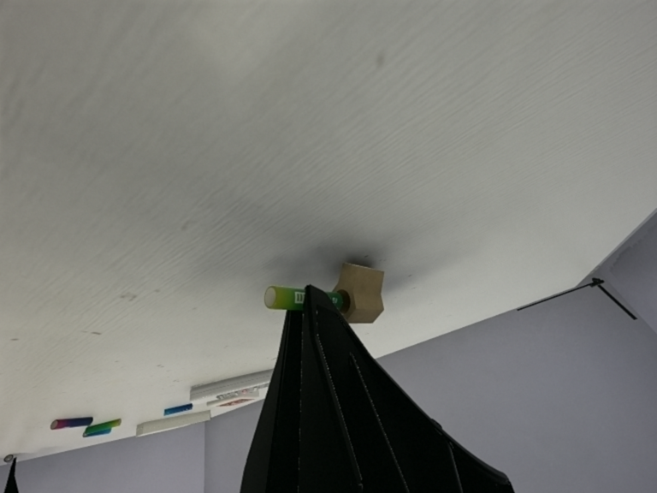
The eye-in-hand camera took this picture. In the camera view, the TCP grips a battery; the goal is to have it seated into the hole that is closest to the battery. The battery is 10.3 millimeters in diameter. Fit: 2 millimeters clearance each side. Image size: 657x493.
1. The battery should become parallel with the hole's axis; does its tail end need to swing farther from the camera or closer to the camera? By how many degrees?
Farther, 5 degrees
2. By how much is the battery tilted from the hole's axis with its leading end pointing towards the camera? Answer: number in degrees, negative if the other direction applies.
-5
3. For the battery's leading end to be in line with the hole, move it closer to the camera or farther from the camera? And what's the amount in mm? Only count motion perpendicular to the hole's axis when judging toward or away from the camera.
Farther, 0.4 mm
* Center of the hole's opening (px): [341, 302]
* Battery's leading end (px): [337, 301]
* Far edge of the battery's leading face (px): [331, 301]
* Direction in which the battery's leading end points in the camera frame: [0.68, 0.20, 0.70]
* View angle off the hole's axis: 46 degrees
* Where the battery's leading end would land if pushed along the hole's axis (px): [341, 301]
